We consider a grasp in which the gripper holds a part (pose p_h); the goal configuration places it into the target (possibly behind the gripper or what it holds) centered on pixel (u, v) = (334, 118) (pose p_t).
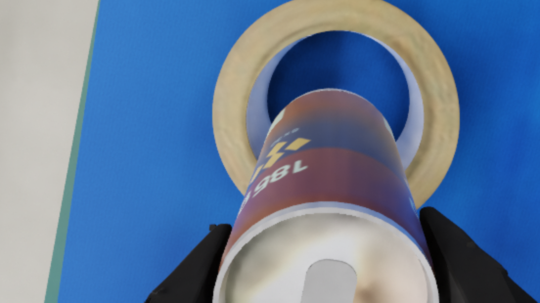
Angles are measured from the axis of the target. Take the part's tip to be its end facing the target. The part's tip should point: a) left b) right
b

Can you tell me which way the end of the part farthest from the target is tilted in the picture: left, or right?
Right

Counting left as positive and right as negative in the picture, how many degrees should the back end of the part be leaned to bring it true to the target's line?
2°

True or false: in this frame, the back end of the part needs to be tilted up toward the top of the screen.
True

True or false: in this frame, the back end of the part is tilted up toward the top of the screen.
False

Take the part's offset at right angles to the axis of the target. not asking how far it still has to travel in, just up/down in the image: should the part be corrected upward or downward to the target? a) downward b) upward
b

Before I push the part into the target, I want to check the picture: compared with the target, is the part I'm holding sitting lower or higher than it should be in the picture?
lower

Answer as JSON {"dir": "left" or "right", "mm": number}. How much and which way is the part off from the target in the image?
{"dir": "left", "mm": 1}

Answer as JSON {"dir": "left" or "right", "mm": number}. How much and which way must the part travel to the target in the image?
{"dir": "right", "mm": 1}

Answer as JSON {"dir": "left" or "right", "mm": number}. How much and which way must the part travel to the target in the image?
{"dir": "right", "mm": 1}
